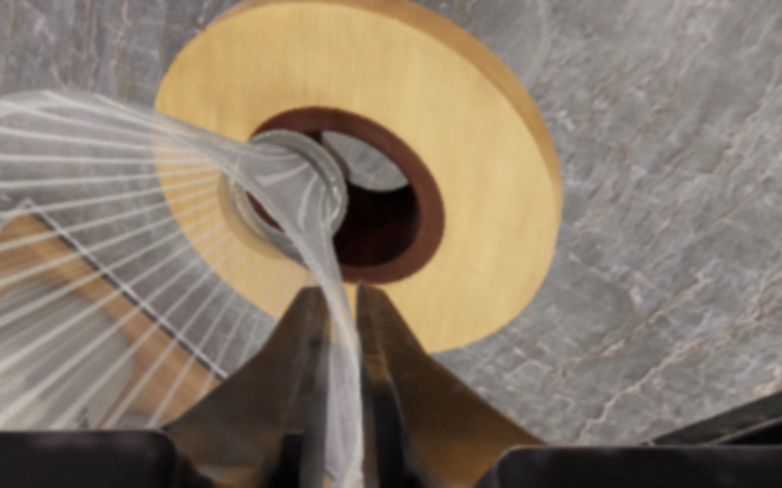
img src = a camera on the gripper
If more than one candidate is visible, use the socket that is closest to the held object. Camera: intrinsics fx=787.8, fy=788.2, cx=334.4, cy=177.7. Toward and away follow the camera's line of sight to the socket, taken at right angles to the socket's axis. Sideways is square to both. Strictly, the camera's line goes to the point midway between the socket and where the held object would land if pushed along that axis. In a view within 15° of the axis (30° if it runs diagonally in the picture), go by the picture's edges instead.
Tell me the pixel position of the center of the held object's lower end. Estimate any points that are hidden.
(288, 189)

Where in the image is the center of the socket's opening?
(337, 202)

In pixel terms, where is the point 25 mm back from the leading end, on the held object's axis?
(246, 228)

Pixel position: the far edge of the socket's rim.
(305, 249)

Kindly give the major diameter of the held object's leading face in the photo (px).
127

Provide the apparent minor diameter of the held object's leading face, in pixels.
106

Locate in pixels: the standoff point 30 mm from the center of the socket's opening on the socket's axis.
(296, 271)

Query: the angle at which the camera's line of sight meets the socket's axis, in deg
43

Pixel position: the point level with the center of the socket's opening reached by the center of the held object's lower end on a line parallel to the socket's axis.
(307, 162)

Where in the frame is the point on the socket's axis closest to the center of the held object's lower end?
(321, 230)

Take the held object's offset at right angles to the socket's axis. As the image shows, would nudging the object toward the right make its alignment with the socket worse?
No

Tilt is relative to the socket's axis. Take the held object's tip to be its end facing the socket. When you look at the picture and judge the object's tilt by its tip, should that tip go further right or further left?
The tip should go further left.

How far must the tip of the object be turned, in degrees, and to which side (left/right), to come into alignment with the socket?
6 degrees, left

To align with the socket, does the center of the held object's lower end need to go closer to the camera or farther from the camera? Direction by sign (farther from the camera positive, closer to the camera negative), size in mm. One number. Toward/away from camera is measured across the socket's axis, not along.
6.5

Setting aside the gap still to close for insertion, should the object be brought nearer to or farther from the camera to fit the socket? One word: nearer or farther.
farther

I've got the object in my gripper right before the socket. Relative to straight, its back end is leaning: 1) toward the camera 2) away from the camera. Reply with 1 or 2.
1
